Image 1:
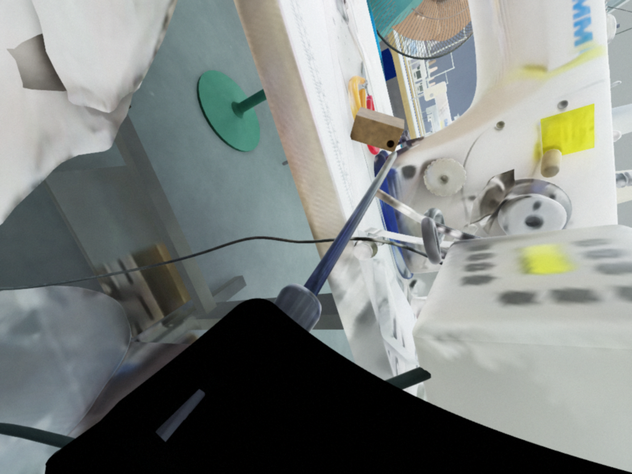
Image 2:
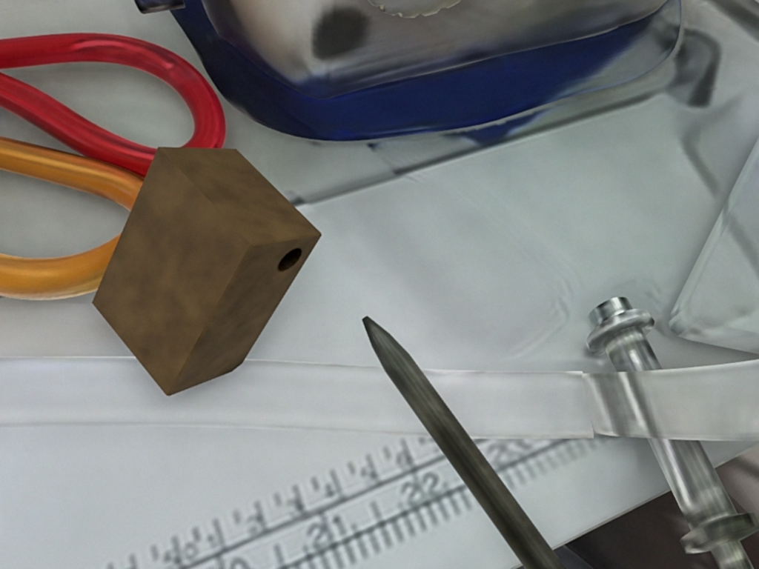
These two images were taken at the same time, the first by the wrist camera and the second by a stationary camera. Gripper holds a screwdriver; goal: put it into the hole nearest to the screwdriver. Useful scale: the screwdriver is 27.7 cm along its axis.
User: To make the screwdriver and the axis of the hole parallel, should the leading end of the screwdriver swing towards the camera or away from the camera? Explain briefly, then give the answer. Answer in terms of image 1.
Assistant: Leading end at [395, 151]
50 mm back along its center line: [383, 170]
If it were straight, that would be at [393, 175]
The difference has a component of 4.5 px towards the camera
At about 1.19 px/mm, that's 4.5 / 1.19 = 3.8 mm
Its rear end leans asin(3.8 / 50) = 4° that way, so its leading end points away from the camera
Answer: towards

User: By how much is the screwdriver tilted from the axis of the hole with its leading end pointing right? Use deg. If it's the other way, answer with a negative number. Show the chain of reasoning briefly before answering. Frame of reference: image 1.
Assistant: Leading end at [395, 151]
50 mm back along its center line: [383, 170]
If it were straight, that would be at [393, 175]
The difference has a component of 10.3 px left
At about 1.31 px/mm, that's 10.3 / 1.31 = 7.9 mm
Its rear end leans asin(7.9 / 50) = 9° that way, so its leading end points right
Answer: +9

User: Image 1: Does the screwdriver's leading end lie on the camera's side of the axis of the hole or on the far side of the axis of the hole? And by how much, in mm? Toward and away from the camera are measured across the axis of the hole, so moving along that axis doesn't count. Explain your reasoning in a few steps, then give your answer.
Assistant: Image 1: leading end at [395, 151], hole at [390, 144]
Image 2: leading end at [364, 317], hole at [290, 259]
Let g be the gap along the axis, d the offset away from image 1's camera, and s the offset to the right in image 1
s ≈ 5.6 mm
In image 1 it looks 6.7 mm out along the axis: 0.33 g + 0.94 d - 0.03 s = 6.7
In image 2 it looks 19.9 mm out along the axis: 0.91 g + 0.27 d - 0.31 s = 19.9
Solving: g = 24.1 mm, d = -1.2 mm
Answer: camera's side, 1.2 mm

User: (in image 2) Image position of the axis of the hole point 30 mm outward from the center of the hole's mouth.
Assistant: [377, 349]

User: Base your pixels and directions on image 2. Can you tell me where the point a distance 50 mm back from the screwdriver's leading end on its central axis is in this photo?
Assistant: [506, 520]

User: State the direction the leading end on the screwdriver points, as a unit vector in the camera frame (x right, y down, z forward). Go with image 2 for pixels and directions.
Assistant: [-0.57, -0.79, 0.23]

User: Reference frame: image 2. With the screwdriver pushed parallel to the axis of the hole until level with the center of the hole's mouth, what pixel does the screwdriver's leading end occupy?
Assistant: [292, 244]

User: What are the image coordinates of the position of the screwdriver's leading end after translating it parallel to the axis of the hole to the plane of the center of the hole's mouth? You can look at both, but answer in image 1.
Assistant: [396, 143]

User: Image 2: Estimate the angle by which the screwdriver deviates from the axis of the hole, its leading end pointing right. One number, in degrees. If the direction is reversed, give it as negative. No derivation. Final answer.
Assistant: +9

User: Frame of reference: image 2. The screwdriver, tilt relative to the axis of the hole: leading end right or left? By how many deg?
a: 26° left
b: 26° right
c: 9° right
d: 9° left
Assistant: c
